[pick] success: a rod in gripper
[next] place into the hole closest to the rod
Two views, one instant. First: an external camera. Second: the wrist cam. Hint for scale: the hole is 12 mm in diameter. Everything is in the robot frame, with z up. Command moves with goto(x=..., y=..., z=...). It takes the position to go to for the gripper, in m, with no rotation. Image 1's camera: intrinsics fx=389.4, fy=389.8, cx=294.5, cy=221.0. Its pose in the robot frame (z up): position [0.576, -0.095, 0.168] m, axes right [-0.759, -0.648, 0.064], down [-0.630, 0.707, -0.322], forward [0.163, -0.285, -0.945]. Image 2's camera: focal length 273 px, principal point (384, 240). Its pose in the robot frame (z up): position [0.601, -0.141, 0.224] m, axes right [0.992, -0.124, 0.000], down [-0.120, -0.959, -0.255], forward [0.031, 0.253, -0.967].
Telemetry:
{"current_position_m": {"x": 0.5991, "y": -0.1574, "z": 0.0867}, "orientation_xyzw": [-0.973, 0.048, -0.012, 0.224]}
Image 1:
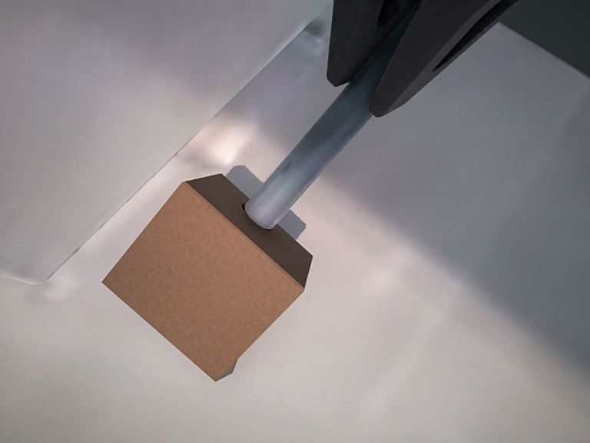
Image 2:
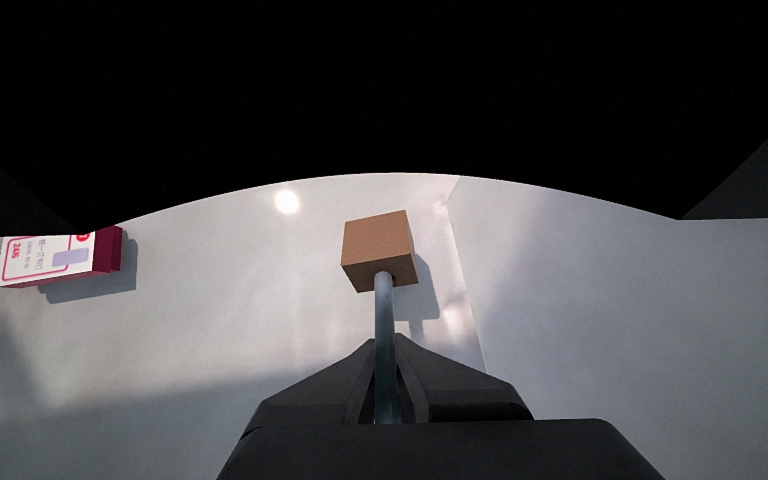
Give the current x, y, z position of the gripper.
{"x": 0.5991, "y": -0.1574, "z": 0.0867}

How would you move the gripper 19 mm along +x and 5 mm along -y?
goto(x=0.6181, y=-0.1624, z=0.0867)

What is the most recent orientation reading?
[-0.973, 0.048, -0.012, 0.224]
